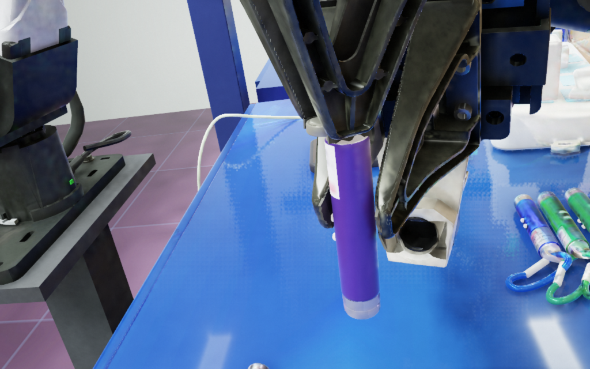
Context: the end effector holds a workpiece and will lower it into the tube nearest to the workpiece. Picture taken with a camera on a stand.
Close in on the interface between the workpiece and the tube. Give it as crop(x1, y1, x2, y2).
crop(230, 30, 400, 200)
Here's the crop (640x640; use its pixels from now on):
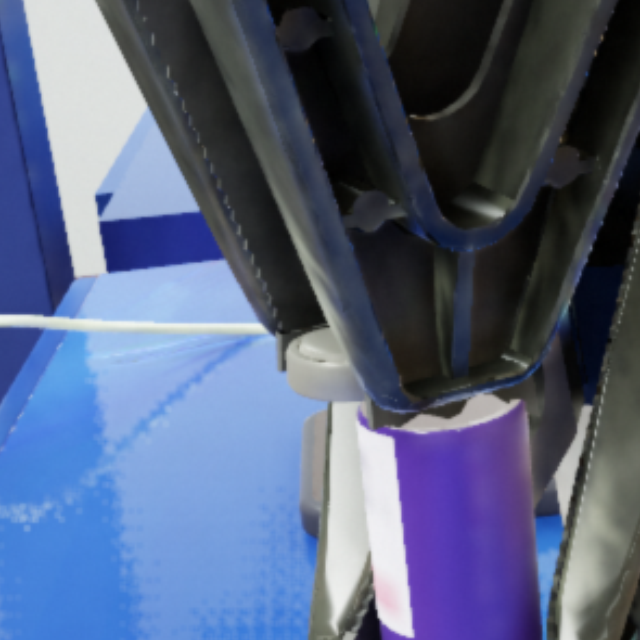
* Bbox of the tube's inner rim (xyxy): [369, 375, 512, 428]
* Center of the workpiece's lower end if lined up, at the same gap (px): [437, 371]
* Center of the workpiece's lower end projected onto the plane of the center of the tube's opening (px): [349, 412]
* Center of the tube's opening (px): [441, 401]
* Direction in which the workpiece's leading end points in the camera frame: [0.05, 0.90, 0.44]
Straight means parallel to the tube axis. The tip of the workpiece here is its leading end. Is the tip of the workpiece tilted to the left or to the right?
The tip is tilted to the left.
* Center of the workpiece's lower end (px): [345, 382]
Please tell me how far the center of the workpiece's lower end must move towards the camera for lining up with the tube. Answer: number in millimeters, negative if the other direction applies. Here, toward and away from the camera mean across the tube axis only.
0.1
